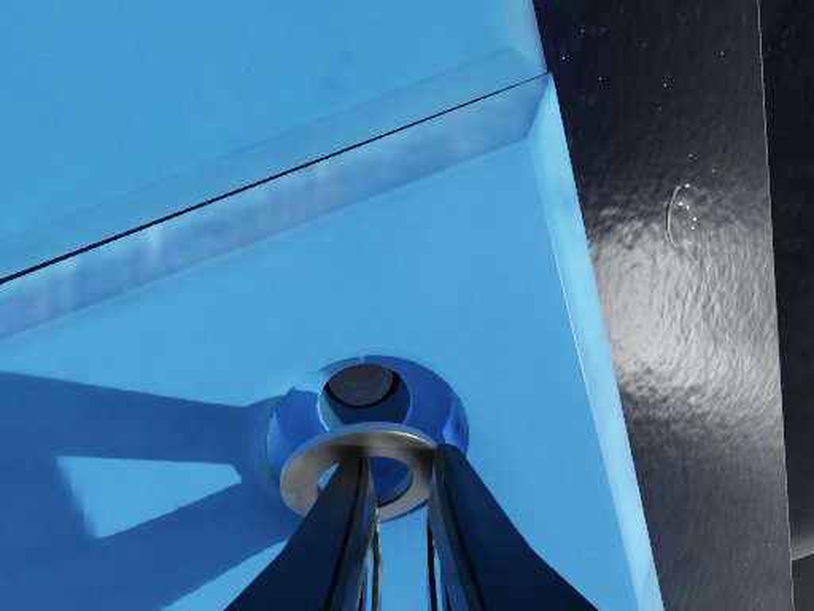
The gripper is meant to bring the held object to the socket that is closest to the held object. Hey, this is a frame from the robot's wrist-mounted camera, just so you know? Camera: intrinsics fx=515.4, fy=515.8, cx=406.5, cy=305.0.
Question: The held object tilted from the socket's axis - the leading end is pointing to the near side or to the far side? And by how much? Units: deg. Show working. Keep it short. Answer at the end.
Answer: If it were straight, the held object would be seen about 39° from end-on
It's seen about 58° from end-on
Its rear end leans 58 - 39 = 19° to the far side, so its leading end points to the near side
=> 19 degrees to the near side
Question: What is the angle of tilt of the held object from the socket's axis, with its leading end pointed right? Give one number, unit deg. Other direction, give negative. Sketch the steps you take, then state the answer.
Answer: Leading end at (363, 471)
10 mm back along its center line: (369, 523)
If it were straight, that would be at (366, 511)
The difference has a component of 1.2 px right
At about 5.92 px/mm, that's 1.2 / 5.92 = 0.2 mm
Its rear end leans asin(0.2 / 10) = 1° that way, so its leading end points left
=> -1
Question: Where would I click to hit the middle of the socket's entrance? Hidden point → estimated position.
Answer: (370, 446)
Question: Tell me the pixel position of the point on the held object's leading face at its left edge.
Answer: (281, 484)
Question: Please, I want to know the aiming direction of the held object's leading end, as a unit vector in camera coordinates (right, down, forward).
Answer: [-0.16, -0.63, 0.76]
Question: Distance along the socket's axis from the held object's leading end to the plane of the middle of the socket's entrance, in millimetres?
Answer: 7.2 mm
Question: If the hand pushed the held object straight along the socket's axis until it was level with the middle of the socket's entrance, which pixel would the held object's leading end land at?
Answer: (361, 448)
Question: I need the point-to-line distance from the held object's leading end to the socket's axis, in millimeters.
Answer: 1.8
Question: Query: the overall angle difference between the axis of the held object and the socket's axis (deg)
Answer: 18
